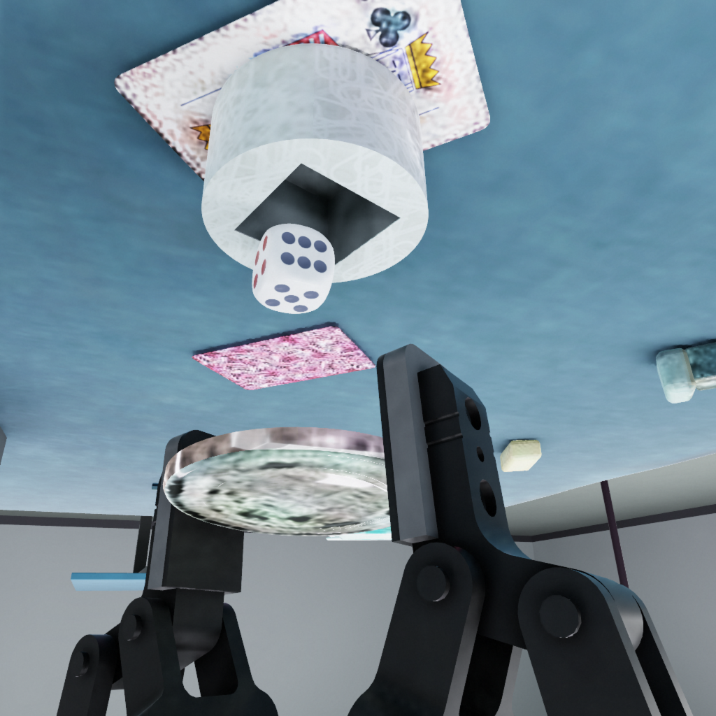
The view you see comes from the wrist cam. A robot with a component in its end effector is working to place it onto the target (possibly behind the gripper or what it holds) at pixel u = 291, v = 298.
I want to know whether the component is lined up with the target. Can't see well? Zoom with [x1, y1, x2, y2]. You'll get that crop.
[120, 220, 510, 610]
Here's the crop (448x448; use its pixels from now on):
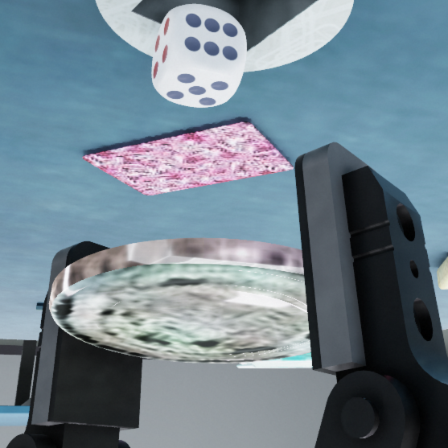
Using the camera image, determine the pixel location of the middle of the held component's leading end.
(212, 303)
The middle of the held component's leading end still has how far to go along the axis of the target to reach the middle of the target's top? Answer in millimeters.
46.8 mm
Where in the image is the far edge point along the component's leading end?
(208, 347)
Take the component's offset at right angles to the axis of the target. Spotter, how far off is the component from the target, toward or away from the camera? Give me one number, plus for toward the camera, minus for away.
-1.3 mm
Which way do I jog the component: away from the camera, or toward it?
toward
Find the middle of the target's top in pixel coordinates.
(196, 90)
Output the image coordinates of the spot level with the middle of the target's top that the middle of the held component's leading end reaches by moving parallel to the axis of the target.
(216, 94)
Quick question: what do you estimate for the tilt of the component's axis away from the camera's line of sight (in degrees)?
70 degrees
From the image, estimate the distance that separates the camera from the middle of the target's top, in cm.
14.4 cm
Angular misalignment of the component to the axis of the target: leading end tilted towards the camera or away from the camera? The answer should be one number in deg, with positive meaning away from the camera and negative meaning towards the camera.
8
